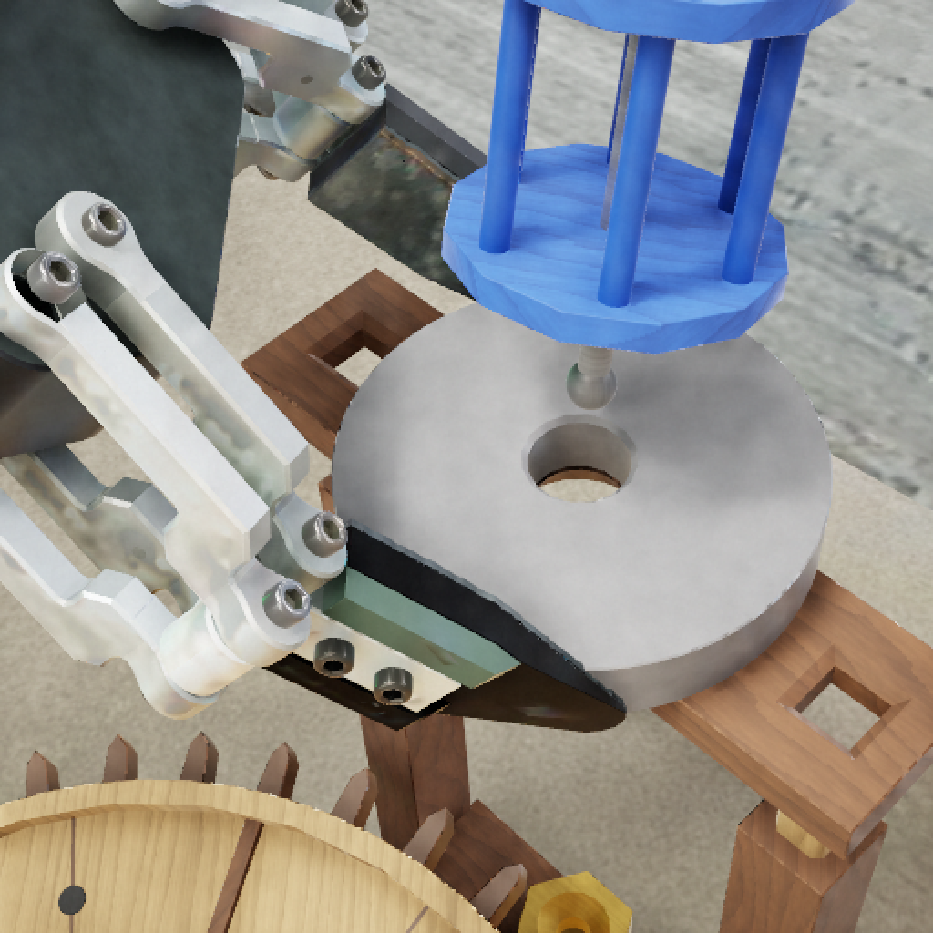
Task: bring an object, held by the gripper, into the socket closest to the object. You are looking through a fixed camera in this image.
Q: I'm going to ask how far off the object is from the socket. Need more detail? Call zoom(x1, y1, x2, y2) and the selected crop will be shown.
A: zoom(390, 240, 730, 580)
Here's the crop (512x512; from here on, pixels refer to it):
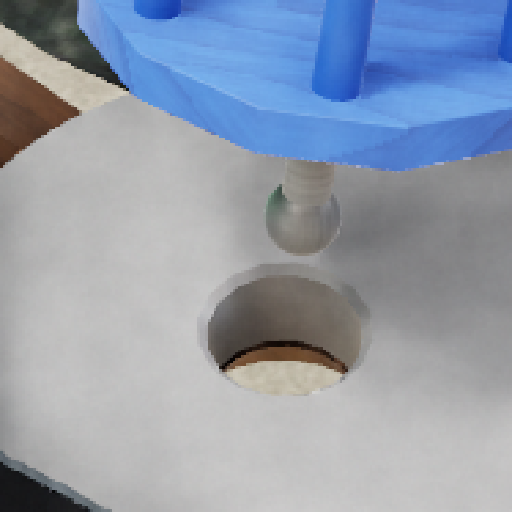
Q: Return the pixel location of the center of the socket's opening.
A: (284, 329)
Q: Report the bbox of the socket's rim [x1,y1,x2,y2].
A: [204, 268, 364, 392]
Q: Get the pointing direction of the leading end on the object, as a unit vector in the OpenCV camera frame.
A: [-0.09, 0.78, 0.62]
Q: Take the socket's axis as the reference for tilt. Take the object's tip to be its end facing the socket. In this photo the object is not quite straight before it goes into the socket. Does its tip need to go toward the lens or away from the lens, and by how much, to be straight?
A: Away from the lens, 12°
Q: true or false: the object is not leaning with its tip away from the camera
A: true
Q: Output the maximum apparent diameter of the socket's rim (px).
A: 161 px
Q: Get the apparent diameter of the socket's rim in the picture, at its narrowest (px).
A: 123 px
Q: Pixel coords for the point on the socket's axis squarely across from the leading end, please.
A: (285, 257)
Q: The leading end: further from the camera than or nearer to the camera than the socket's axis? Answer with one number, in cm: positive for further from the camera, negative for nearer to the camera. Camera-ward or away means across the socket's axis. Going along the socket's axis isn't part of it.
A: 0.12
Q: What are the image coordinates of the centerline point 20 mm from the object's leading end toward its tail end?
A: (324, 84)
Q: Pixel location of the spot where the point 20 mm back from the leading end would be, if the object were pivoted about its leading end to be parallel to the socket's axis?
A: (299, 109)
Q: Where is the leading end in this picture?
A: (297, 248)
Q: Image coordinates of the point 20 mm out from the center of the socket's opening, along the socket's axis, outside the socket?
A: (286, 199)
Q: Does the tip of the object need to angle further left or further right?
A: Further right
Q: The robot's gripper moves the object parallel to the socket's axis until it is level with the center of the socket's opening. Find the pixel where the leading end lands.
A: (295, 320)
